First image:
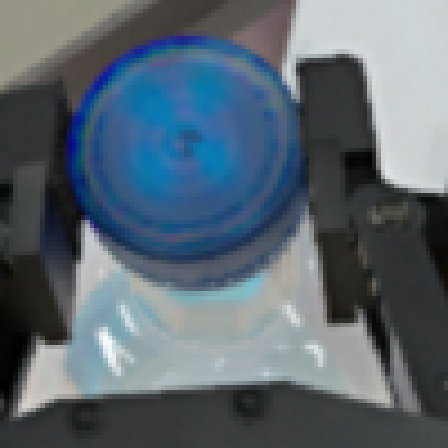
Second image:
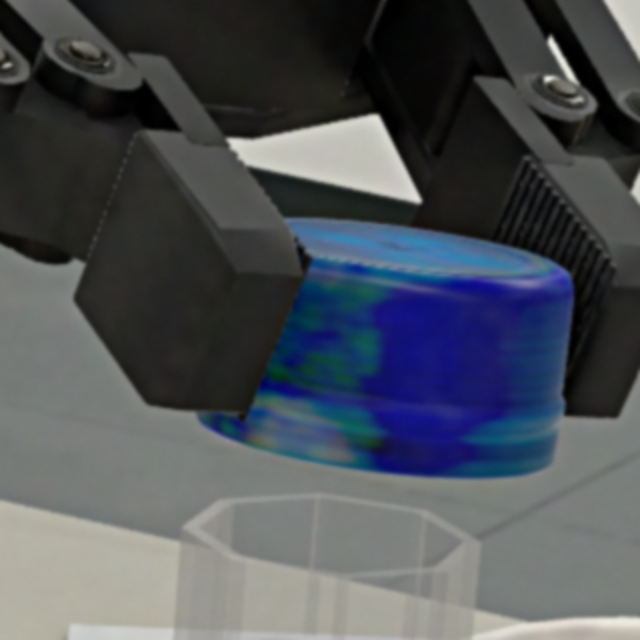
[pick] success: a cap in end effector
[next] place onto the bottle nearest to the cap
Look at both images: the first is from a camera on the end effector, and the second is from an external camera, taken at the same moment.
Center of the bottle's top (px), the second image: [332, 534]
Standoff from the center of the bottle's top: 9.5 mm
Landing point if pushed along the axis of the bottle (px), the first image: [200, 207]
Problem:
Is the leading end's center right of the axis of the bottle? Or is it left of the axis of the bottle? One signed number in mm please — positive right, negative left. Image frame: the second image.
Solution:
3.0
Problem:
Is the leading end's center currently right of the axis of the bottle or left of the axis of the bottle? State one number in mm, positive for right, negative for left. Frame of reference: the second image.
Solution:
3.0
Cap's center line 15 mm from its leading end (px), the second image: [397, 271]
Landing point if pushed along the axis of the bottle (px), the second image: [366, 545]
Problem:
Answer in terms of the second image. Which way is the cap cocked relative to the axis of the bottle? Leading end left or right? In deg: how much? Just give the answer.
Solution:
Left, 3°
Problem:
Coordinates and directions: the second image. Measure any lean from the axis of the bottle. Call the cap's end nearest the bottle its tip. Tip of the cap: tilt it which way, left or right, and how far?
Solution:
3° to the right
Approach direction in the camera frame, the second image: [-0.10, 0.97, 0.24]
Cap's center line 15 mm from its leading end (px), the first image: [185, 147]
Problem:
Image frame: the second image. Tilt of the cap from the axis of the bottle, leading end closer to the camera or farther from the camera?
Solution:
Closer
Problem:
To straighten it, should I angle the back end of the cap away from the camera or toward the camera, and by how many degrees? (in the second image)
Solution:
Toward the camera, 5 degrees
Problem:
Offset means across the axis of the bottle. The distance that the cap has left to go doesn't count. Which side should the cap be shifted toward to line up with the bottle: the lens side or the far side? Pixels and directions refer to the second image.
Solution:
the far side
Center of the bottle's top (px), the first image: [210, 230]
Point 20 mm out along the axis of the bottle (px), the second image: [350, 313]
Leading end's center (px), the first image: [198, 183]
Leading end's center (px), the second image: [375, 440]
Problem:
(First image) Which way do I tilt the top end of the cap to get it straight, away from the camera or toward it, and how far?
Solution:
Away from the camera, 3 degrees
